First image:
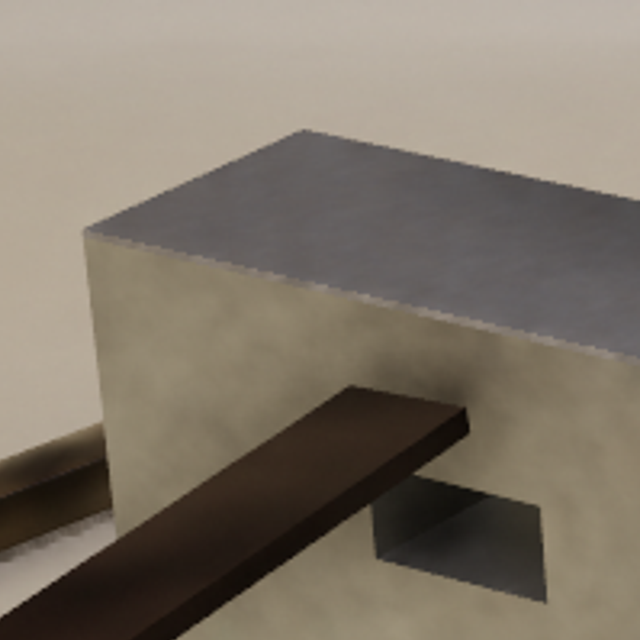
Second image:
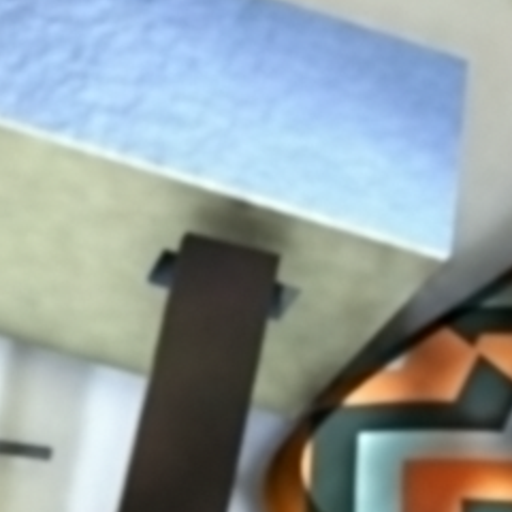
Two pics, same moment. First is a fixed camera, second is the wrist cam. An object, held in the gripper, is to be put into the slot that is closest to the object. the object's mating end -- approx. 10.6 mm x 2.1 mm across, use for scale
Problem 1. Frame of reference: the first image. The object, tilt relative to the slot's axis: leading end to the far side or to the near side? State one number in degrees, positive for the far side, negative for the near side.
-4
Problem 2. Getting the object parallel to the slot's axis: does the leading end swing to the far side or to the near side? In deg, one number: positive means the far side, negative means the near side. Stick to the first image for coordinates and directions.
4
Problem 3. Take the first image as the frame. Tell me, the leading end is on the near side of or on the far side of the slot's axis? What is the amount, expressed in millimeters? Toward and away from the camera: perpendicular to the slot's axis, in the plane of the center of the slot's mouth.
3.3 mm to the near side
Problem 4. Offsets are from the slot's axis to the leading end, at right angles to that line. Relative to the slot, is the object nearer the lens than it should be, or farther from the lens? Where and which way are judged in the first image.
Nearer
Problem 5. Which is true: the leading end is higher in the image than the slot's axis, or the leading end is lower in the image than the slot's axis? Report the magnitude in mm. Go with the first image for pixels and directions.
9.4 mm higher
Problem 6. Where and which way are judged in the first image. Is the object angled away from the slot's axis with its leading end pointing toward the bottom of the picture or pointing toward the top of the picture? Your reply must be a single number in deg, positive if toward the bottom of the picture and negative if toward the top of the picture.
-5
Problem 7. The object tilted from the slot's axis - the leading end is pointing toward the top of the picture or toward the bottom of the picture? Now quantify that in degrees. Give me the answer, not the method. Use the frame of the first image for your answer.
5° up
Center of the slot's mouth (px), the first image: (456, 533)
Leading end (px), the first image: (412, 407)
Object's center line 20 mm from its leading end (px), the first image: (232, 531)
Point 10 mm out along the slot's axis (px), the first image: (369, 581)
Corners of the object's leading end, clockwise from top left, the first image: (355, 381), (466, 407), (470, 433), (359, 407)
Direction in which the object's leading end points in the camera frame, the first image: [0.56, -0.51, 0.65]
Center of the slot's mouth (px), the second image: (222, 285)
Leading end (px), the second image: (231, 244)
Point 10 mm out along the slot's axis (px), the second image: (209, 363)
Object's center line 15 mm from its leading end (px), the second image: (203, 374)
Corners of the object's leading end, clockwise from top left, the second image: (186, 226), (281, 254), (274, 262), (181, 234)
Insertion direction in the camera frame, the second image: [0.19, -0.89, 0.41]
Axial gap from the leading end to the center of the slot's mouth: 1.1 mm
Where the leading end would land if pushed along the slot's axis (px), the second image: (232, 236)
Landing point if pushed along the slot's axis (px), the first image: (422, 402)
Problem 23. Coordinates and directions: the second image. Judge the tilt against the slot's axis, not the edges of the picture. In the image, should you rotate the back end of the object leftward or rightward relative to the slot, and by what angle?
Rightward, 2°
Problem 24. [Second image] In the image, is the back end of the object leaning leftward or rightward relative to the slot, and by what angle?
Leftward, 2°
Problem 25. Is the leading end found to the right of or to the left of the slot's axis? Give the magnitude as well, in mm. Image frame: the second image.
0.2 mm right
